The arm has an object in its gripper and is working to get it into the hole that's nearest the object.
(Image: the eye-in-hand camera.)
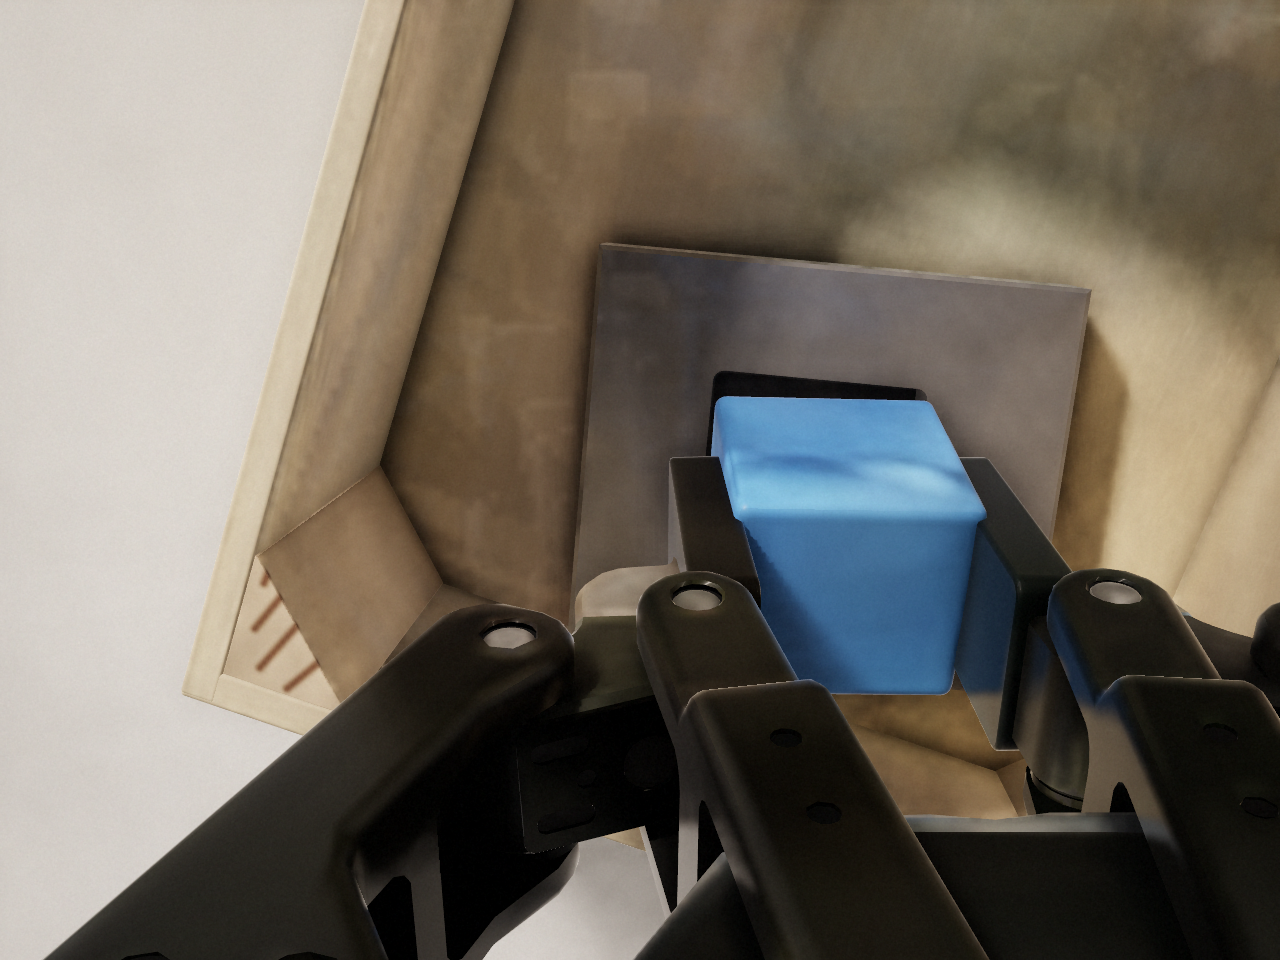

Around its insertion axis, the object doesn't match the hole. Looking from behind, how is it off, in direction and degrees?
Counter-clockwise by 2.4°
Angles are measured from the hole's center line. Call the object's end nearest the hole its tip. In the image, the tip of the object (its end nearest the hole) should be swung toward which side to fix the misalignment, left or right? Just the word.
right
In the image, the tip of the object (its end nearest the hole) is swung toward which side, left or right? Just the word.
left
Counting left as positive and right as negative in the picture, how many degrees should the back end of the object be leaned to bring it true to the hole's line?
5.2°
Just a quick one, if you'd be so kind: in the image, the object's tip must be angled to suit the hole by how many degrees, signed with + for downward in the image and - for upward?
+18.7°
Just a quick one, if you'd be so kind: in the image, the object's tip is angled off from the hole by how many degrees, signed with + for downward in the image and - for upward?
-18.7°
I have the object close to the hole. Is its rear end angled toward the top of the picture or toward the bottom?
Bottom
